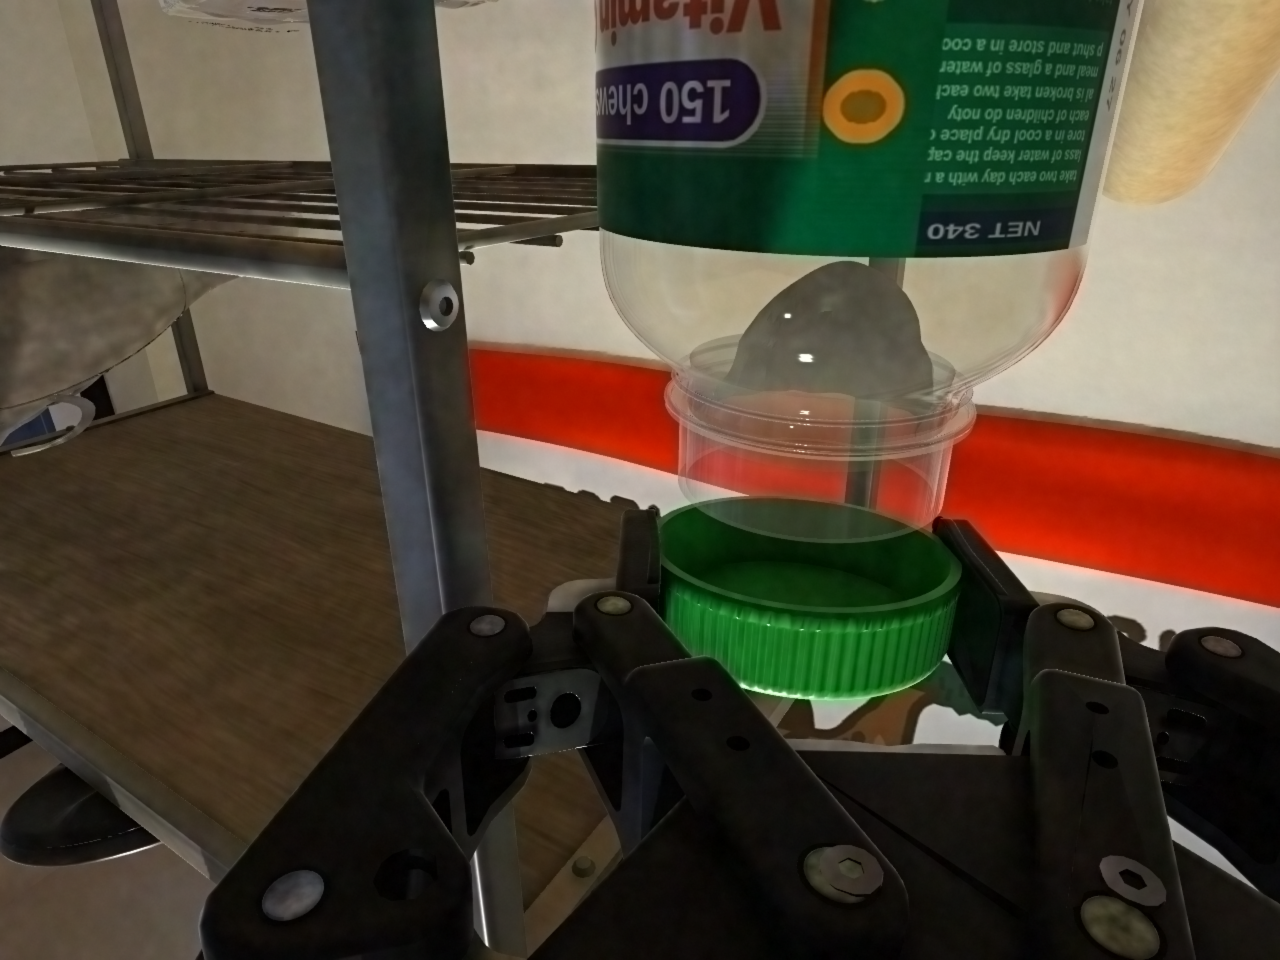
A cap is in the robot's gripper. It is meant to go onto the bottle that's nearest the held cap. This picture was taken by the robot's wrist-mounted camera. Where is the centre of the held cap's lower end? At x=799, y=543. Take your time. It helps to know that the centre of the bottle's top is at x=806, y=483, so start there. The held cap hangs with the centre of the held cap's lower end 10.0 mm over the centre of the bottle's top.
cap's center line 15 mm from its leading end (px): x=793, y=614
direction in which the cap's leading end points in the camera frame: [0.03, -0.95, -0.30]
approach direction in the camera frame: [0.00, -0.91, -0.40]
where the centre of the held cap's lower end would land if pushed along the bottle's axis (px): x=803, y=496
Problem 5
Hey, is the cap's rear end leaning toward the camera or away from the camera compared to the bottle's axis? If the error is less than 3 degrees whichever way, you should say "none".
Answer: toward
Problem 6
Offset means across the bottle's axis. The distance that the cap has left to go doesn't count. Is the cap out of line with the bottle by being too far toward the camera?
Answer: Yes
